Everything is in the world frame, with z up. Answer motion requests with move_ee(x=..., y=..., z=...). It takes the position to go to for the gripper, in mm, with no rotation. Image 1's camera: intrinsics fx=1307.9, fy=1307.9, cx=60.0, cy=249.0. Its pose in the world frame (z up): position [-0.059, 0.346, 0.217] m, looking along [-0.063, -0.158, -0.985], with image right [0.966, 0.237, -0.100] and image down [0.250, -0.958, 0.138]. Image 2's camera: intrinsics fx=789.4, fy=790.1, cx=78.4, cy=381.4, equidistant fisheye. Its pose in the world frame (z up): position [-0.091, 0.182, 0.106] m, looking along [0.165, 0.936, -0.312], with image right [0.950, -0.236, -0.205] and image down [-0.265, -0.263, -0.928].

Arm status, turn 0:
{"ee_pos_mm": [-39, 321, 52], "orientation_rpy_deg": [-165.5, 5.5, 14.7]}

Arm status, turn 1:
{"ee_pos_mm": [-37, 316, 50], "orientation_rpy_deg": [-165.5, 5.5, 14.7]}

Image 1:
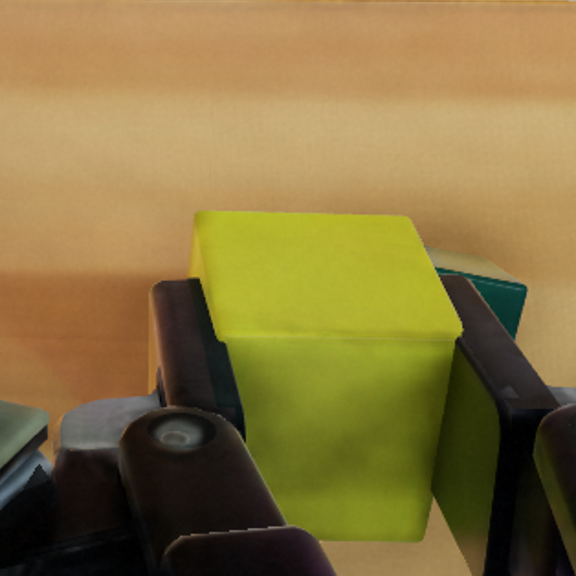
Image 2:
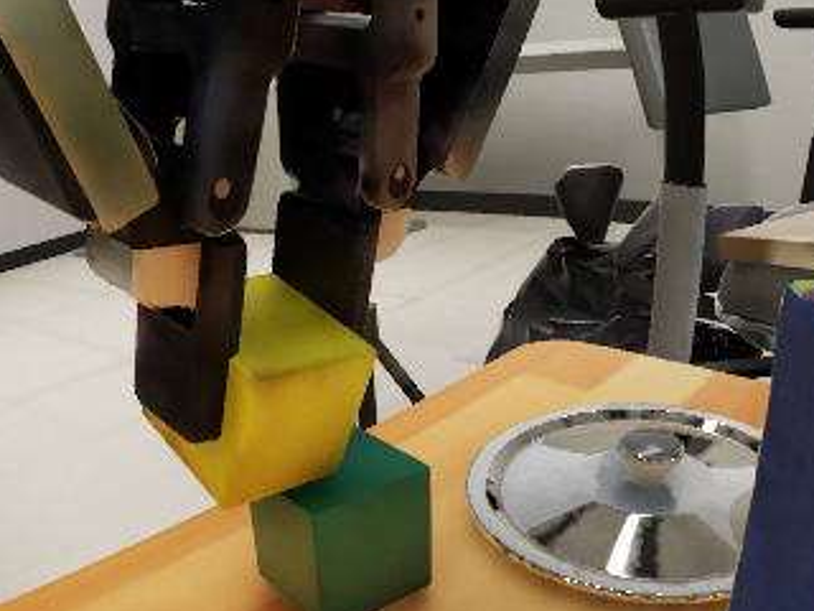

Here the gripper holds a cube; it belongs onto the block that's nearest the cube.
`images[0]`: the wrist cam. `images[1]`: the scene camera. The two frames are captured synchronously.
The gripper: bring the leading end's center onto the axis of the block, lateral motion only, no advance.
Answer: move_ee(x=-18, y=311, z=50)
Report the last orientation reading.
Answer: [-165.5, 5.5, 14.7]
